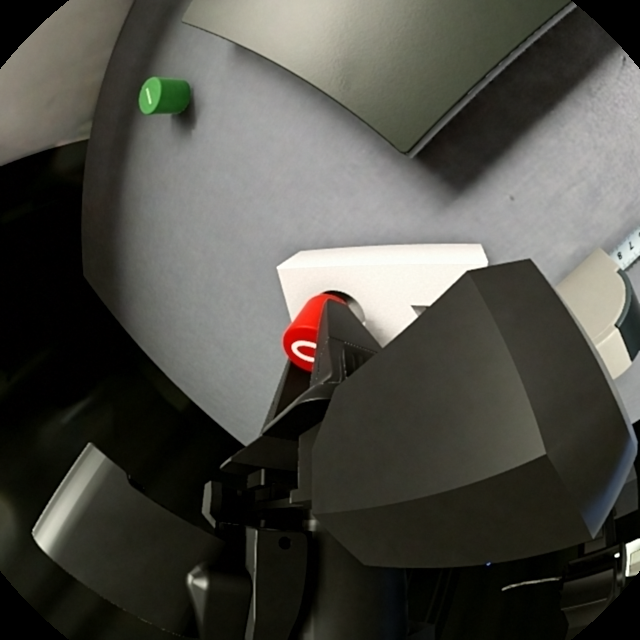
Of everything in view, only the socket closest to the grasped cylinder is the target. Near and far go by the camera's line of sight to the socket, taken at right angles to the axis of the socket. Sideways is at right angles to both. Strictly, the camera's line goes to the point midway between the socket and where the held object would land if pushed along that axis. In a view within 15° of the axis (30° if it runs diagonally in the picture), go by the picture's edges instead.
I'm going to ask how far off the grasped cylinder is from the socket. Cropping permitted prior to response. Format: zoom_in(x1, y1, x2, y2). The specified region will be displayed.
zoom_in(300, 240, 410, 350)
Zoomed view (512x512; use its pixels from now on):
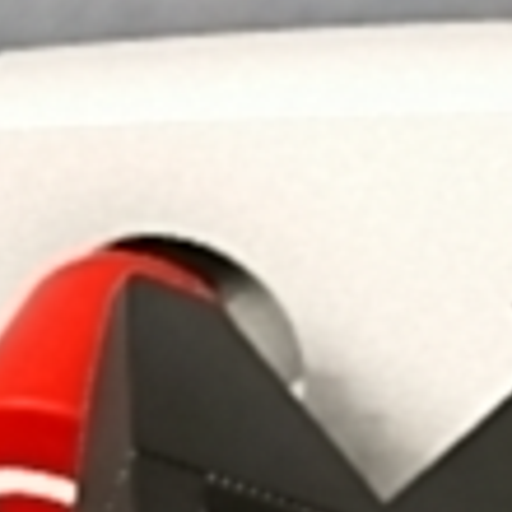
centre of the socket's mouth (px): (174, 355)
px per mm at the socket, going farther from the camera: 6.7
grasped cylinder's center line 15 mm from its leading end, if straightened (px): (81, 428)
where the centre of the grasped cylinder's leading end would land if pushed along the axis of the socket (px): (157, 328)
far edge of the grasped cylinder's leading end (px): (81, 431)
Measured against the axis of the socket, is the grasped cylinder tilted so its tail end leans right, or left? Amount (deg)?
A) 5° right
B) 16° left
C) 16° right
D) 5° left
A
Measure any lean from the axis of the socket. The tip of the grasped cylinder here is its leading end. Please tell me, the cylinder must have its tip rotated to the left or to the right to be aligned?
To the right.
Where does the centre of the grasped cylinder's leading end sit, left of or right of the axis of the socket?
left
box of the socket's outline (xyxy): [52, 232, 304, 467]
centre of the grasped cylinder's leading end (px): (135, 357)
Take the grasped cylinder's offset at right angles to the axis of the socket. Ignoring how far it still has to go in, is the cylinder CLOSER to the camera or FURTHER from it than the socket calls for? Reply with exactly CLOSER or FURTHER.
CLOSER
